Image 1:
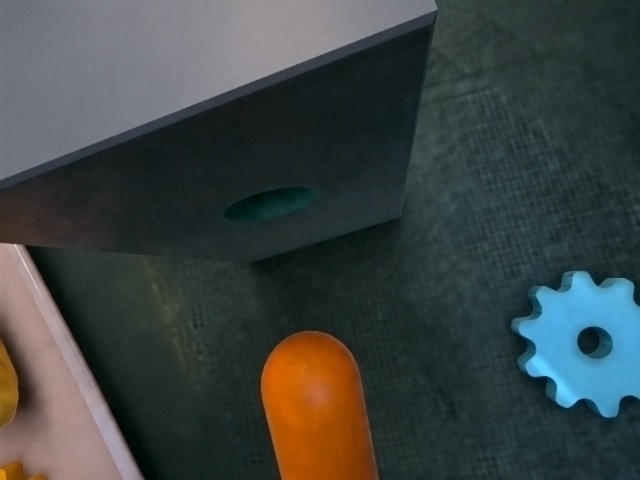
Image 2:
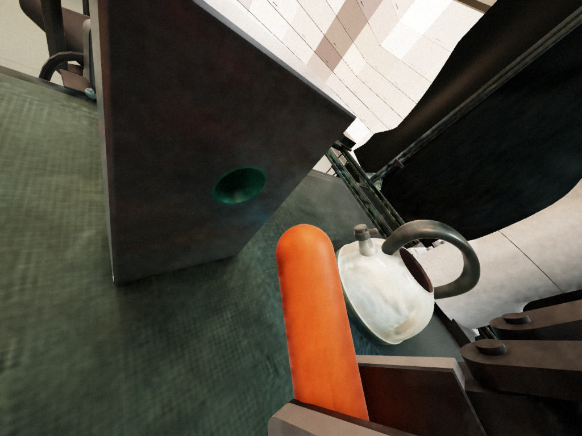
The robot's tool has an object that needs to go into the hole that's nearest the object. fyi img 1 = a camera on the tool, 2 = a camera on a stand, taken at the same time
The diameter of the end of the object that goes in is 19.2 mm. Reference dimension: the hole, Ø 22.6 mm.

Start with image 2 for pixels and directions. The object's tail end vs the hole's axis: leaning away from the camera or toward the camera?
Away
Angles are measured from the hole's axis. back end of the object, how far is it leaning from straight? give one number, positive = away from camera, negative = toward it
+7.4°
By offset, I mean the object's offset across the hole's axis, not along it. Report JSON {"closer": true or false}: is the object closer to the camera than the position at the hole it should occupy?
{"closer": true}
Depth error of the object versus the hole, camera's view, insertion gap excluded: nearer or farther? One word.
nearer
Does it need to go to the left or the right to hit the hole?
left
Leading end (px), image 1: (301, 336)
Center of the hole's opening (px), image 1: (270, 205)
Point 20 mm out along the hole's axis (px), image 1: (292, 286)
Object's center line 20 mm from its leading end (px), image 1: (320, 429)
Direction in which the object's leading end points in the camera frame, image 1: [-0.18, -0.96, -0.20]
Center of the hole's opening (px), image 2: (241, 187)
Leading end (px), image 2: (299, 224)
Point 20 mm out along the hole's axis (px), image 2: (259, 225)
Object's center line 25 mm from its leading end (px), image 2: (312, 303)
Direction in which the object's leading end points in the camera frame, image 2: [-0.15, -0.96, 0.24]
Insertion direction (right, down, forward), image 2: [-0.46, -0.82, 0.35]
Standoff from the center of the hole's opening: 29.8 mm
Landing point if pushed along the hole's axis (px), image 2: (264, 162)
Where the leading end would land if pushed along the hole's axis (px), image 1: (261, 185)
